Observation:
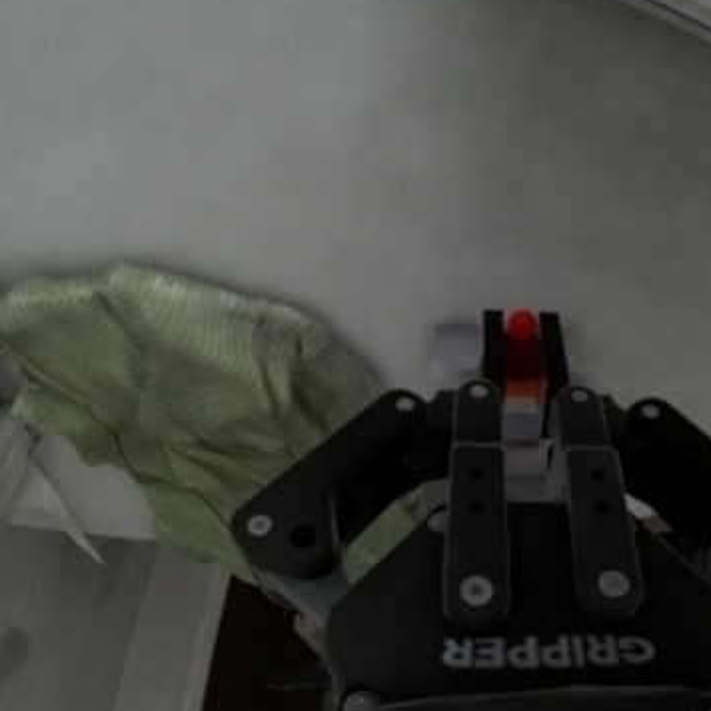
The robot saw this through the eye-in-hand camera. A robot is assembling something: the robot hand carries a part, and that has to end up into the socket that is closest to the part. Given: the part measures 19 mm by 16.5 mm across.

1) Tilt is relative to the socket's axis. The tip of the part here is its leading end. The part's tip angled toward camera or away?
toward

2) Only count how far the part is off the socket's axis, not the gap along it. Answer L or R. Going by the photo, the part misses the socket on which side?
L

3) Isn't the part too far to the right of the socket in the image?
No

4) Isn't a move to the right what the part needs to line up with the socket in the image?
Yes
